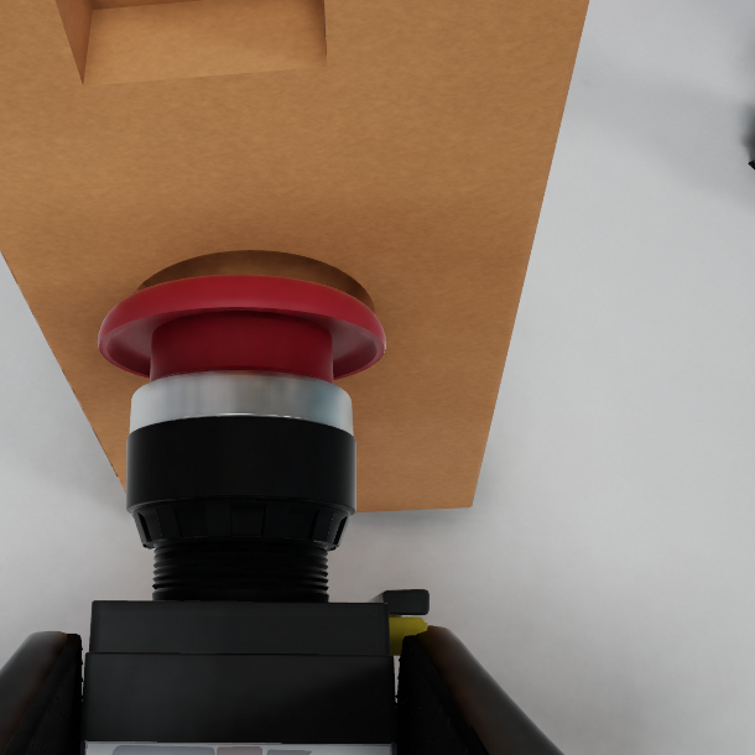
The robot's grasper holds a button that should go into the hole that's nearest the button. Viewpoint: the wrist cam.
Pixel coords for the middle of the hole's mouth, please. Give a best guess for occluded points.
[249, 324]

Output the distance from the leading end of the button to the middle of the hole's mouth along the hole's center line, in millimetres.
9.8 mm

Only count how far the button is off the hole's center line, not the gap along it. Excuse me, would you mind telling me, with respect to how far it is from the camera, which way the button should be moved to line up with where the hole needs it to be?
Farther from the camera

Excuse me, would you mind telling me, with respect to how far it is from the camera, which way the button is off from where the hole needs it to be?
Too near the camera

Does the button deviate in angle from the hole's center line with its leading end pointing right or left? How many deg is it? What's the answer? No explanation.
Right, 0.9 degrees

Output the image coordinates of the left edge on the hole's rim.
[124, 325]

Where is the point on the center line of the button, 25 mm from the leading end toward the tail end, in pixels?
[240, 498]

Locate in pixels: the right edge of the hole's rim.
[375, 323]

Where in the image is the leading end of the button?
[242, 311]

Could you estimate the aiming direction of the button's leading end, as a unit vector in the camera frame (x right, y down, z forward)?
[0.01, -0.94, 0.35]

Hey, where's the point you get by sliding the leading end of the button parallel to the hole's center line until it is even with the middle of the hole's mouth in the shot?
[241, 253]

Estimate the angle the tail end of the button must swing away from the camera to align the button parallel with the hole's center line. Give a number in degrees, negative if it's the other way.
-14.2
